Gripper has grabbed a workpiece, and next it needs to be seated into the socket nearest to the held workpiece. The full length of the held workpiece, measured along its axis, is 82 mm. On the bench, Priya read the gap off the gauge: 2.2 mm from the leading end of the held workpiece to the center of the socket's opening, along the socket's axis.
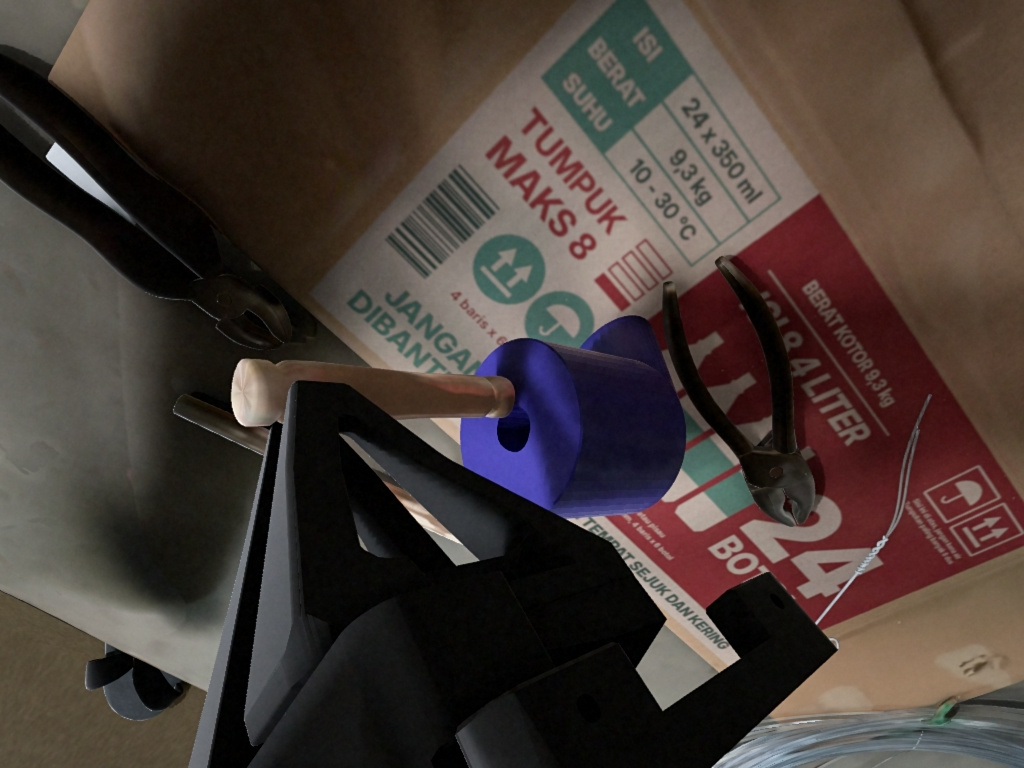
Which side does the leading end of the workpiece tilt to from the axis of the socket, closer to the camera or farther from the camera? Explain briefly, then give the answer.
If it were straight, the workpiece would be seen about 50° from end-on
It's seen about 47° from end-on
Its rear end leans 50 - 47 = 3° closer to the camera, so its leading end points farther from the camera
=> Farther
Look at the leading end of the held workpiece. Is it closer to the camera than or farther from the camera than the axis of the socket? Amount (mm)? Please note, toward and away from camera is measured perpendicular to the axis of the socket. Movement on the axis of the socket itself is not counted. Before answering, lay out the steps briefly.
Leading end at x=500, y=396, socket at x=513, y=428
Gap along the axis ≈ 2.2 mm
Pushed straight in, it lands at x=505, y=397
Its miss has a component of 10.4 px farther from the camera
Scale that way ≈ 1.96 px/mm
Offset = 10.4 / 1.96 = 5.3 mm
=> Farther, 5.3 mm
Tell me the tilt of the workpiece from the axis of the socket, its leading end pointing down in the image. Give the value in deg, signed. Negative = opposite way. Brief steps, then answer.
Leading end at x=500, y=396
50 mm back along its center line: x=366, y=394
If it were straight, that would be at x=361, y=380
The difference has a component of 13.2 px down in the image
At about 3.66 px/mm, that's 13.2 / 3.66 = 3.6 mm
Its rear end leans asin(3.6 / 50) = 4° that way, so its leading end points up in the image
=> -4
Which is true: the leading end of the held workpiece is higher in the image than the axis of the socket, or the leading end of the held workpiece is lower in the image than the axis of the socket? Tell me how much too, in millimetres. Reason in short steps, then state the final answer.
Leading end at x=500, y=396, socket at x=513, y=428
Gap along the axis ≈ 2.2 mm
Pushed straight in, it lands at x=505, y=397
Its miss has a component of 30.0 px up in the image
Scale that way ≈ 3.02 px/mm
Offset = 30.0 / 3.02 = 9.9 mm
=> Higher, 9.9 mm
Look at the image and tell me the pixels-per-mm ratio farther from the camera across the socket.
2.0
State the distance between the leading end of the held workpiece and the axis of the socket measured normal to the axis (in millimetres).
11.3 mm
